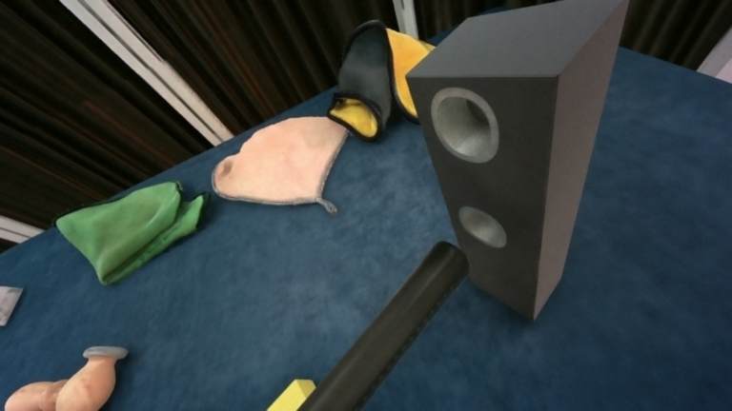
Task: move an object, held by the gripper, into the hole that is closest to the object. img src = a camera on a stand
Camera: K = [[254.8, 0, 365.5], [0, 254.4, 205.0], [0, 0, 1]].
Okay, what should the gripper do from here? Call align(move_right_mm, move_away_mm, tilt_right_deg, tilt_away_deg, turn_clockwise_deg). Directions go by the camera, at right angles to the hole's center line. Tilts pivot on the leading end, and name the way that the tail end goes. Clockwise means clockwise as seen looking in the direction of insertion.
align(1.7, -0.8, 1, 3, 0)

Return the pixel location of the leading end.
[455, 255]

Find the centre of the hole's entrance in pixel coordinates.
[481, 227]

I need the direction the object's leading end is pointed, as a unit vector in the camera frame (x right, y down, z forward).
[0.68, -0.67, 0.28]

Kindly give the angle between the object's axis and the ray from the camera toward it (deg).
68.6°

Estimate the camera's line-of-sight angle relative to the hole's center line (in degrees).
64.2°

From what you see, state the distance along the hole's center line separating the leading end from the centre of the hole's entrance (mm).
19 mm

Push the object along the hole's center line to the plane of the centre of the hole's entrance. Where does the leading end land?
[477, 226]
